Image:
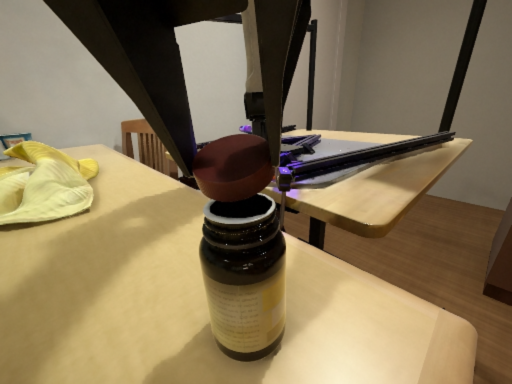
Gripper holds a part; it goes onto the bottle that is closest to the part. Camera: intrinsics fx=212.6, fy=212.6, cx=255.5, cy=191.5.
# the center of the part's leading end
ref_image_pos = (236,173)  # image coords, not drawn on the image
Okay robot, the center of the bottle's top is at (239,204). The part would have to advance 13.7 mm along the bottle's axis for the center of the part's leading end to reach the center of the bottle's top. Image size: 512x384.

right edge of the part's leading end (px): (274,165)
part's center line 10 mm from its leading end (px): (231,157)
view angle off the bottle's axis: 65°
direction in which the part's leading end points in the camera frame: [0.17, 0.70, 0.69]
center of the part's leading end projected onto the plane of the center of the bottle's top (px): (238,197)
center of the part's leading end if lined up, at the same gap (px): (237,178)

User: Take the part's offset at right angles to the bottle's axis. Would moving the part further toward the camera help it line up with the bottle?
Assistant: Yes

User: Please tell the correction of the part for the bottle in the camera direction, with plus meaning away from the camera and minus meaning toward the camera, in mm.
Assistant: -9 mm

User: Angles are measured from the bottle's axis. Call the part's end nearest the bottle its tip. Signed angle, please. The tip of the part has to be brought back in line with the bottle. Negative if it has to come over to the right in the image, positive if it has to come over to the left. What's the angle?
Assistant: 10°

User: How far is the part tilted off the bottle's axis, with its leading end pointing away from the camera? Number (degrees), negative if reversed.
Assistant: +22

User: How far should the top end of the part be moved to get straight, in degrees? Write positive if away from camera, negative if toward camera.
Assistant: +22°
